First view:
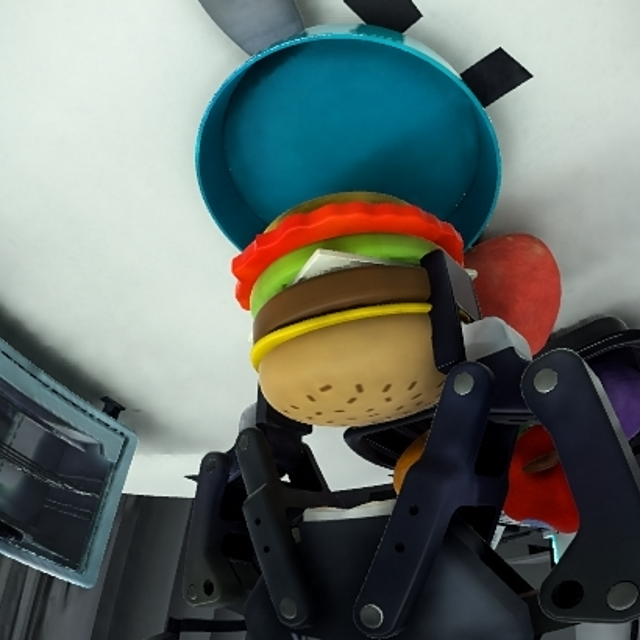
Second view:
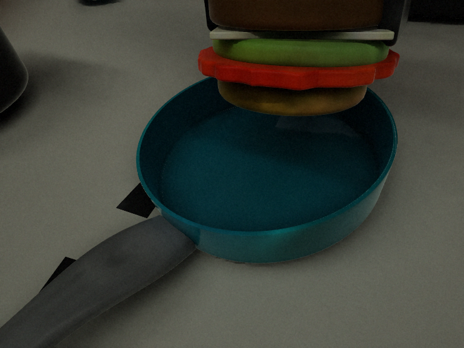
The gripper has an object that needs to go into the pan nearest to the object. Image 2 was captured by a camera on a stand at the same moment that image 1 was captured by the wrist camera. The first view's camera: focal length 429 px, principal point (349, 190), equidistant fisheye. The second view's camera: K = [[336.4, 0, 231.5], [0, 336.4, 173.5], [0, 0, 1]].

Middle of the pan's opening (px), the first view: (344, 189)
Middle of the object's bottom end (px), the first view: (344, 242)
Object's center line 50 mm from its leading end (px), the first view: (367, 373)
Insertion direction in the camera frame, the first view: [0.07, -0.58, 0.81]
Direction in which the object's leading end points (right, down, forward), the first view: [-0.15, -0.75, 0.65]
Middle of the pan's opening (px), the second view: (259, 128)
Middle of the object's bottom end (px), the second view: (288, 94)
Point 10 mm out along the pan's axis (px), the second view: (256, 110)
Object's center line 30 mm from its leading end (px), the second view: (294, 19)
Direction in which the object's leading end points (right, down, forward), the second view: [0.01, 0.87, 0.50]
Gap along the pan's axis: 11.3 mm
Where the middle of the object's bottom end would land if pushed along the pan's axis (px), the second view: (289, 115)
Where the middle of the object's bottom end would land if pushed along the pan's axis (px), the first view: (346, 222)
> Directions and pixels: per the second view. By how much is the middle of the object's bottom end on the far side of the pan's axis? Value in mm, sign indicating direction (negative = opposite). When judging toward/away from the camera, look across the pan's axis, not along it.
6.7
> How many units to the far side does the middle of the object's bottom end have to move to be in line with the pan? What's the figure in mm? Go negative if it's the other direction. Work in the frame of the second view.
-6.7
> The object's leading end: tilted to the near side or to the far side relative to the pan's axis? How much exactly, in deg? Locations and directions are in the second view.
Near side, 17 deg
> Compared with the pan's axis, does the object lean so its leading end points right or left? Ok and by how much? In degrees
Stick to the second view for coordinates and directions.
Left, 7 deg
